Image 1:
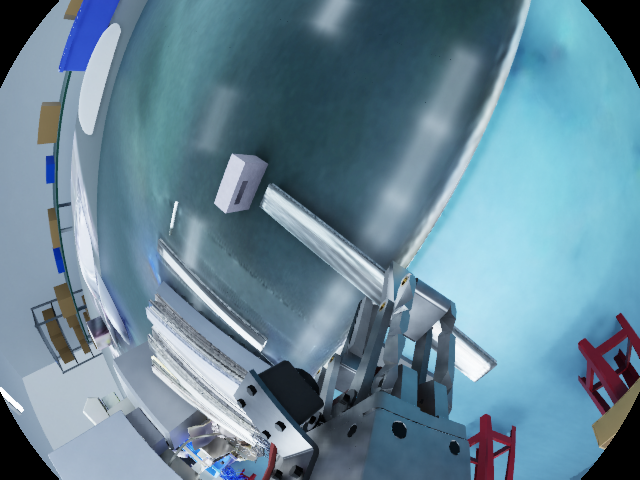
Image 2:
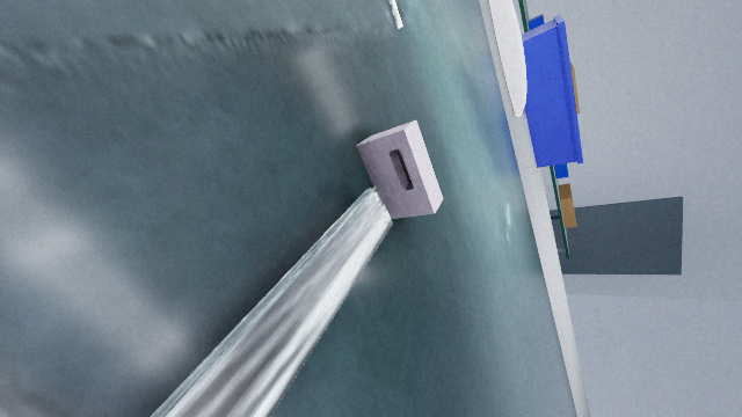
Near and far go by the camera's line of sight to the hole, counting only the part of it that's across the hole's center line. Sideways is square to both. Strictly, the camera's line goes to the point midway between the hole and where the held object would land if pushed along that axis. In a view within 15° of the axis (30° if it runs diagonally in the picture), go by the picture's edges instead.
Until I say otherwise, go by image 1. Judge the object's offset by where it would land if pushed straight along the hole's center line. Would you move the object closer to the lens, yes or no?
Yes
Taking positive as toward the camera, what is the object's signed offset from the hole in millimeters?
-2.6 mm
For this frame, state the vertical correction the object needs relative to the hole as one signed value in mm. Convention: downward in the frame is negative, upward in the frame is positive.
-13.8 mm
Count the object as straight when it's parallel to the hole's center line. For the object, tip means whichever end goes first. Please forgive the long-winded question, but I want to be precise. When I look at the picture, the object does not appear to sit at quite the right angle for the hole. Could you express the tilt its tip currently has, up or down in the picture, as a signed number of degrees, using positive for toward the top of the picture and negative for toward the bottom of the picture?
+2°
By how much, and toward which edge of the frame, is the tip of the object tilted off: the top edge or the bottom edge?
2° toward the top edge
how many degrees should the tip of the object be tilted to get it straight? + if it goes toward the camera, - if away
+4°
